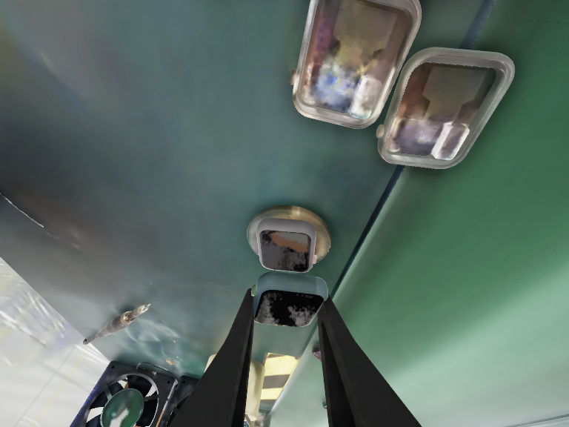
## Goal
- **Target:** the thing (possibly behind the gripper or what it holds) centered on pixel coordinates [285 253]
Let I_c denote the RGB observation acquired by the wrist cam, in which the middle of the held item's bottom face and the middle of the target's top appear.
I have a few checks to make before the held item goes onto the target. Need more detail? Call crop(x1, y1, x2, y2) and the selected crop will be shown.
crop(210, 180, 350, 320)
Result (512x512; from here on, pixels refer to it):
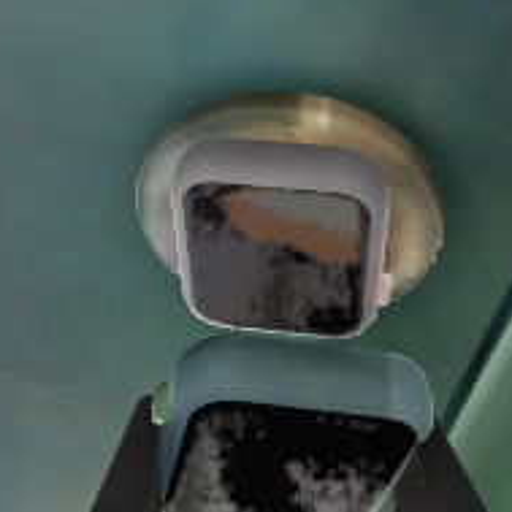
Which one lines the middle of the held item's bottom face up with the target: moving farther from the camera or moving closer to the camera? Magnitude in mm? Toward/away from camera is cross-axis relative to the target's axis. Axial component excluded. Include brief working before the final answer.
Leading end at (282, 419), target at (276, 267)
Gap along the axis ≈ 26.4 mm
Pushed straight on, it lands at (301, 284)
Its miss has a component of 11.8 px farther from the camera
Scale that way ≈ 3.64 px/mm
Offset = 11.8 / 3.64 = 3.2 mm
=> closer, 3.2 mm
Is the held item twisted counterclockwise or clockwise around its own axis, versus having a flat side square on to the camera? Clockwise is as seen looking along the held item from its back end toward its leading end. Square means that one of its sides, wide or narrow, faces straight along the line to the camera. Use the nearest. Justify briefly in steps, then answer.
Across its leading end, its midline runs from (163, 405) to (396, 432)
Square to the camera, that would run from (163, 419) to (401, 419)
So it's rolled about 13° clockwise
=> clockwise
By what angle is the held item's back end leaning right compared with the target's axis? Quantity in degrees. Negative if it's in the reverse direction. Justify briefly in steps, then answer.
Leading end at (282, 419)
10 mm back along its center line: (282, 483)
If it were straight, that would be at (273, 482)
The difference has a component of 9.2 px right
At about 6.94 px/mm, that's 9.2 / 6.94 = 1.3 mm
Its back end leans asin(1.3 / 10) = 7° that way, so its leading end points left
=> 7
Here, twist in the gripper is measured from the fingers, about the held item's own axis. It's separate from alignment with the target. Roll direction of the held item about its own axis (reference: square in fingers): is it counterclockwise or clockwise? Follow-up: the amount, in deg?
clockwise, 10°
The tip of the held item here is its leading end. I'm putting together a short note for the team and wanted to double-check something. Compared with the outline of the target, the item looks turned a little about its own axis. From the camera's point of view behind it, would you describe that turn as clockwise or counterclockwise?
Clockwise
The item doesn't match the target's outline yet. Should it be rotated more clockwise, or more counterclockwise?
It should be rotated more counterclockwise.
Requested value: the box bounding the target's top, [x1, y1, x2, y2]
[177, 181, 377, 341]
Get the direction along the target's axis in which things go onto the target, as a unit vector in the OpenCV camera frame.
[0.14, -0.64, 0.76]
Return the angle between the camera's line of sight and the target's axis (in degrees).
50°
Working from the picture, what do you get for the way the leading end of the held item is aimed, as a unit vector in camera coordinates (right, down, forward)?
[0.00, -0.66, 0.75]
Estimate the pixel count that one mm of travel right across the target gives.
5.7
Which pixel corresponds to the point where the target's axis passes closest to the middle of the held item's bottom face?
(252, 402)
